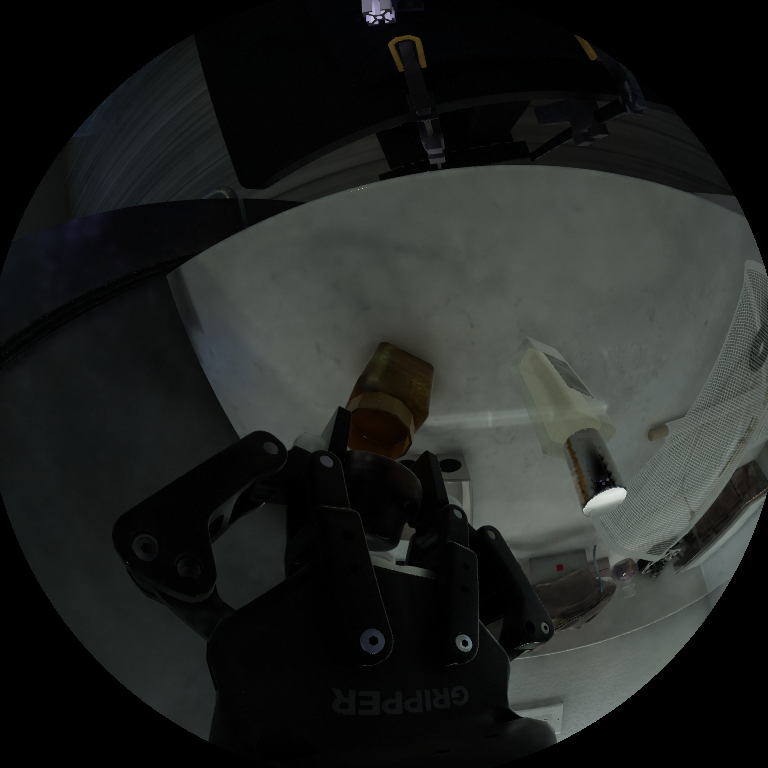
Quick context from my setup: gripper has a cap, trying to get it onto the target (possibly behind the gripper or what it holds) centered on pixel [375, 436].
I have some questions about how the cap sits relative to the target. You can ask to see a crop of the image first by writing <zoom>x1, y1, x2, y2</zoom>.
<zoom>290, 380, 450, 540</zoom>
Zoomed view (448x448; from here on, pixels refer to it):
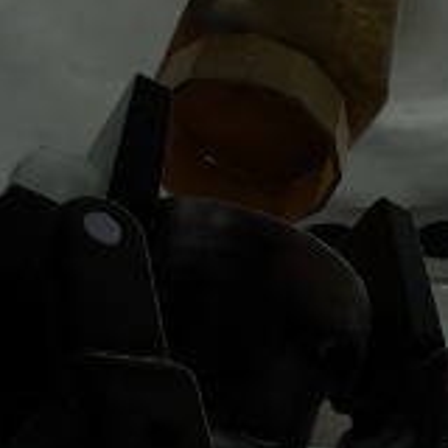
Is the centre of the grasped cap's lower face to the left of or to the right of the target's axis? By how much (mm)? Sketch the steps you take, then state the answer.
Leading end at (234, 274), target at (238, 159)
Gap along the axis ≈ 24.4 mm
Pushed straight on, it lands at (262, 173)
Its miss has a component of 27.5 px to the right
Scale that way ≈ 5.37 px/mm
Offset = 27.5 / 5.37 = 5.1 mm
Final answer: Right, 5.1 mm
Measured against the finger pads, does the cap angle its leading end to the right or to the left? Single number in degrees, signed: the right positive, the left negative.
4
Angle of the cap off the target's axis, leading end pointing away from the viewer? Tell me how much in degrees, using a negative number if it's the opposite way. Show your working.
If it were straight, the cap would be seen about 53° from end-on
It's seen about 60° from end-on
Its rear end leans 60 - 53 = 7° away from the viewer, so its leading end points toward the viewer
Final answer: -7
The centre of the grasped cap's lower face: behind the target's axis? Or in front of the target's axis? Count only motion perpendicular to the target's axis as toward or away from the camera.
Behind
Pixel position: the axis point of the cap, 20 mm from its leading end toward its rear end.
(202, 380)
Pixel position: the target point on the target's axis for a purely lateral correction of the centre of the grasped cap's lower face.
(206, 258)
